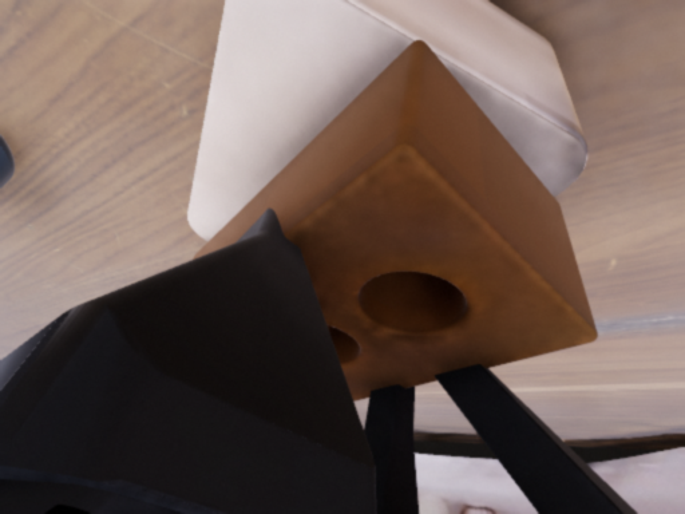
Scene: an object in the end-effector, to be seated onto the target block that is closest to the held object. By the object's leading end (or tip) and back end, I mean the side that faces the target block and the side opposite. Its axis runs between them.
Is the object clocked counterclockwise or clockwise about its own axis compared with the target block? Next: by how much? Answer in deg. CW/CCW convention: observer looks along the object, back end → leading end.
17 deg clockwise
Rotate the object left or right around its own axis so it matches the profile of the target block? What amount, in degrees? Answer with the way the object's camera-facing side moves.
17 deg left
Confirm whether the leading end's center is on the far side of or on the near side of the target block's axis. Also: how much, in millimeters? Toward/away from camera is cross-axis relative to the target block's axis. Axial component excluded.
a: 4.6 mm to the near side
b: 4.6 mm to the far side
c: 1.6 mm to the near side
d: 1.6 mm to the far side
b
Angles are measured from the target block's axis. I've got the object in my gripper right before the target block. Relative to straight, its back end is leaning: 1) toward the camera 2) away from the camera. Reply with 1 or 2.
1
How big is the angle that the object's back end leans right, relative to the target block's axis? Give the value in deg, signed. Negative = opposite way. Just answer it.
-1
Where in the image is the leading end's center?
[345, 234]
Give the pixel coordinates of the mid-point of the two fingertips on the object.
[339, 274]
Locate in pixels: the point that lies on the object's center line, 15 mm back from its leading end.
[335, 272]
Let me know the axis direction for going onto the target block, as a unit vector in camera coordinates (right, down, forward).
[0.17, -0.78, 0.60]
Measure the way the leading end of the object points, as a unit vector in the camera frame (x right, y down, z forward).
[0.18, -0.74, 0.65]
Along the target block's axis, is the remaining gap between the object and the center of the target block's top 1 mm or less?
No
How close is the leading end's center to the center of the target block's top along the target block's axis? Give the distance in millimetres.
8.2 mm
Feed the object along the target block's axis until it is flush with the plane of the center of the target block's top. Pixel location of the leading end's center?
[349, 214]
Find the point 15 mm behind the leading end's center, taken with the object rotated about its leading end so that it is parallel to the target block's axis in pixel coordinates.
[336, 274]
